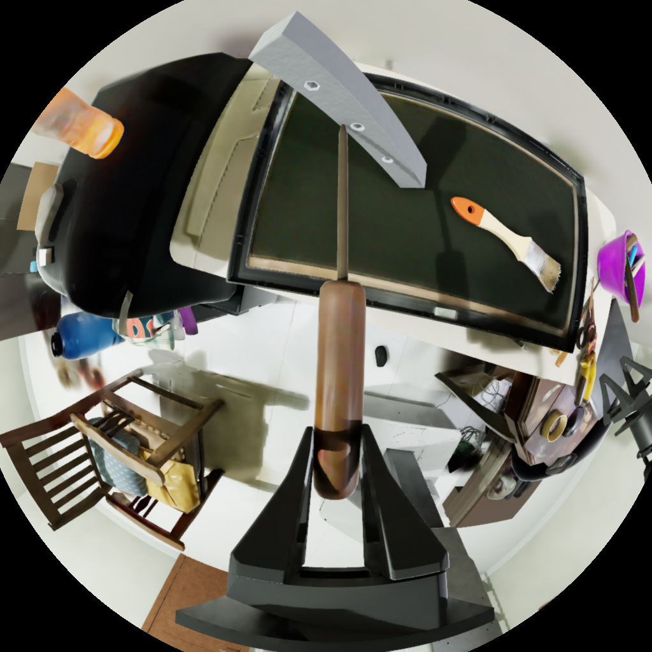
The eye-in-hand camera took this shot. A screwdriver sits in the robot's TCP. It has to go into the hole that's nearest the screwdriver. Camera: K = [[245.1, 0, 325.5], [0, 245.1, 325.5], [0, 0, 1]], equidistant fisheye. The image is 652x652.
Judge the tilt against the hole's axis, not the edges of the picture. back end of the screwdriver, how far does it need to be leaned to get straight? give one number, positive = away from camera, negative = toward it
+10°
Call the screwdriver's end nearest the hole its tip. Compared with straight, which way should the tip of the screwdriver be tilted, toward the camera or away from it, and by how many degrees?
Toward the camera, 10°
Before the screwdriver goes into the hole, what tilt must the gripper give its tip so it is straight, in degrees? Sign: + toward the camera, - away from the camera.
+10°
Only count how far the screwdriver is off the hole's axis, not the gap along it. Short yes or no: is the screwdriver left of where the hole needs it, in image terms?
Yes
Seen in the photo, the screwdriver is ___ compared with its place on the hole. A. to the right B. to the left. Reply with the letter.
B
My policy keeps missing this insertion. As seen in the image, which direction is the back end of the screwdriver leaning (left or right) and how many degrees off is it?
Right, 9 degrees
